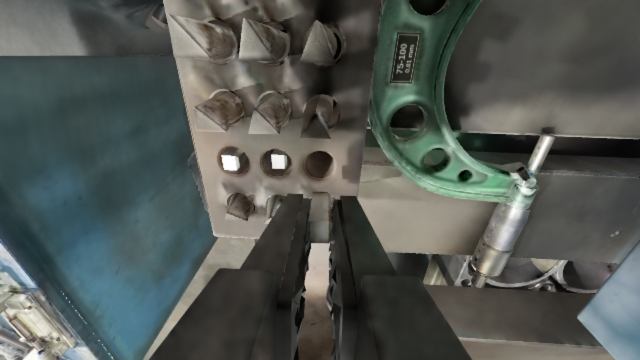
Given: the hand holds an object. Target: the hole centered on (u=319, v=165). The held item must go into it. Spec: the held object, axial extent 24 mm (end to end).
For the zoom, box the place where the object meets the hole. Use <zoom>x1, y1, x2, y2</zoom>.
<zoom>260, 130, 420, 290</zoom>
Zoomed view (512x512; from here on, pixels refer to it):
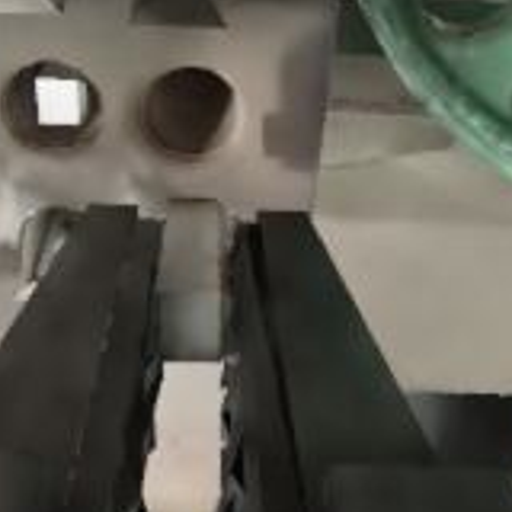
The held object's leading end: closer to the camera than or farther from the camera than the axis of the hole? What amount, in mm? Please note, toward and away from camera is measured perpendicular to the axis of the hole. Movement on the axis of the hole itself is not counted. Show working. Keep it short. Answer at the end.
Leading end at [197, 224], hole at [191, 114]
Gap along the axis ≈ 15.8 mm
Pushed straight in, it lands at [202, 156]
Its miss has a component of 41.6 px farther from the camera
Scale that way ≈ 7.31 px/mm
Offset = 41.6 / 7.31 = 5.7 mm
So: Farther, 5.7 mm
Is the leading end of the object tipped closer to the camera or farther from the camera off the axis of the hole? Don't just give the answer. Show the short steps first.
Leading end at [197, 224]
20 mm back along its center line: [193, 307]
If it were straight, that would be at [187, 352]
The difference has a component of 41.4 px closer to the camera
At about 9.46 px/mm, that's 41.4 / 9.46 = 4.4 mm
Its rear end leans asin(4.4 / 20) = 13° that way, so its leading end points farther from the camera
So: Farther
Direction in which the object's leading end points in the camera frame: [0.02, -0.26, 0.97]
